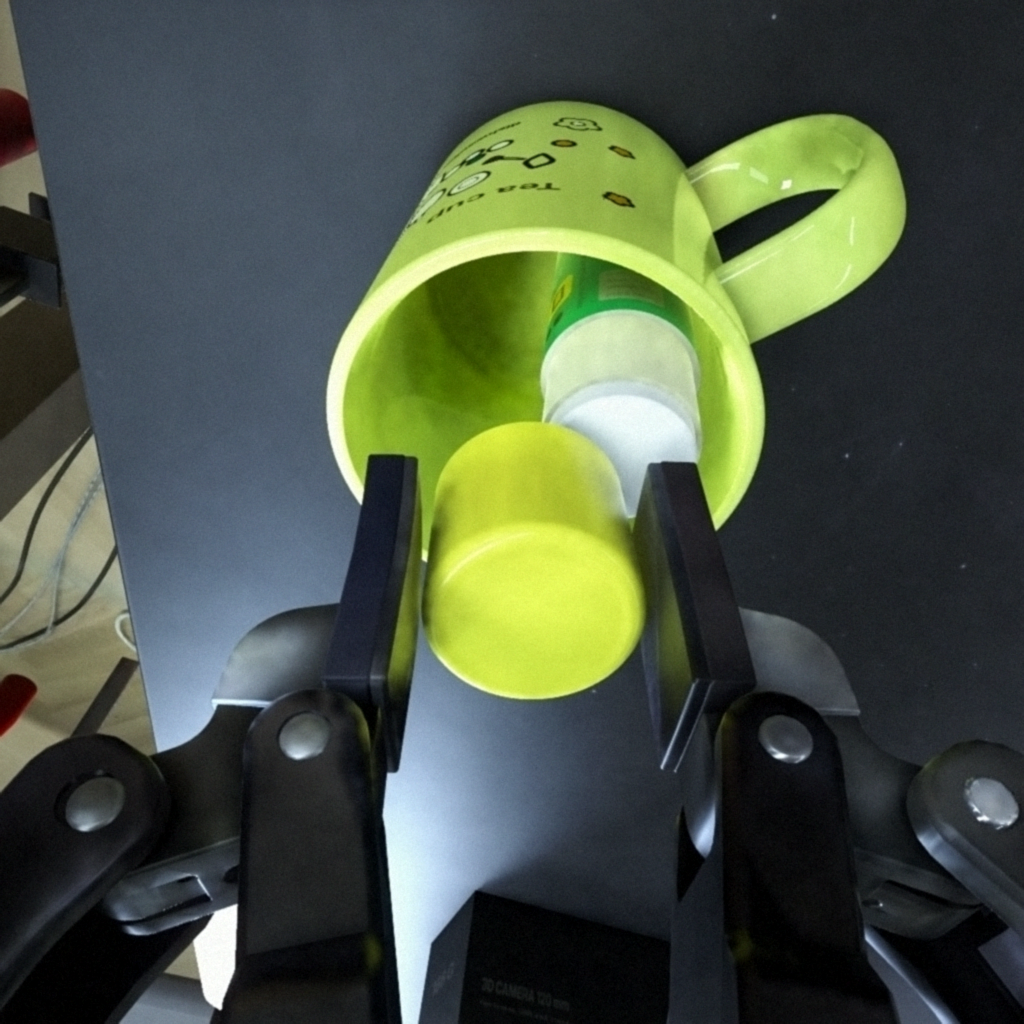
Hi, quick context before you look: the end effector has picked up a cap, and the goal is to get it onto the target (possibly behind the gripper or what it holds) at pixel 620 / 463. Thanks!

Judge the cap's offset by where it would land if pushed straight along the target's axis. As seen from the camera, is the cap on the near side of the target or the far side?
far

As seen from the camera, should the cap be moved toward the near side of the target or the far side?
near

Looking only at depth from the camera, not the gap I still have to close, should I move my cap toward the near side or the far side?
Toward the near side.

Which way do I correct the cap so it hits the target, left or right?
right

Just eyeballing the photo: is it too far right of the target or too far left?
It's too far left.

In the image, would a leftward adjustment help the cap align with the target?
No

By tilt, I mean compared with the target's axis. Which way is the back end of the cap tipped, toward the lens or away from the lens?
Toward the lens

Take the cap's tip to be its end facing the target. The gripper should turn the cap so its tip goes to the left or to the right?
So the tip goes to the right.
